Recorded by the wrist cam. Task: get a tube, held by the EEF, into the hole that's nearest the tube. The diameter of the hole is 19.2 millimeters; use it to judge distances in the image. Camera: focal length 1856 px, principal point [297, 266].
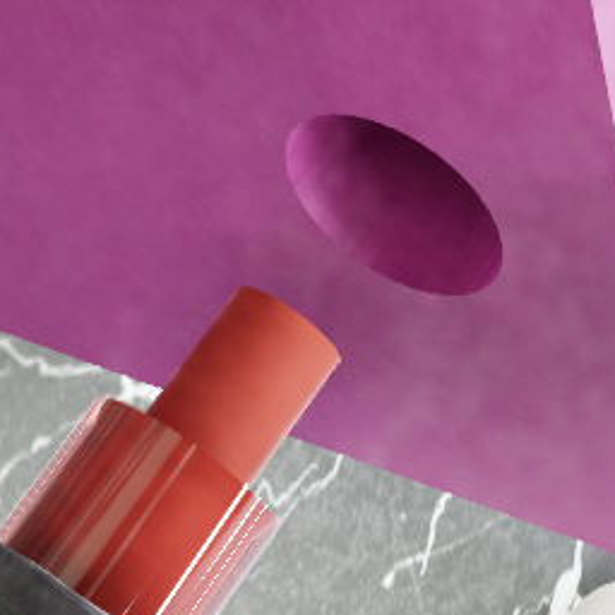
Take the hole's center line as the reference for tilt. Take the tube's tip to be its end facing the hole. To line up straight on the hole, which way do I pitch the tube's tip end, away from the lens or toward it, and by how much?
Away from the lens, 13°

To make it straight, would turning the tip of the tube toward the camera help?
No

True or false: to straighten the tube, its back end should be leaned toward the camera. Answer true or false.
true

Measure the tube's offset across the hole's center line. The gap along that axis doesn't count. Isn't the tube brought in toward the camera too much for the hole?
Yes

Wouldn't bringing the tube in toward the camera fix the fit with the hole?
No

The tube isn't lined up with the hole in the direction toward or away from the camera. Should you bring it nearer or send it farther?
Farther
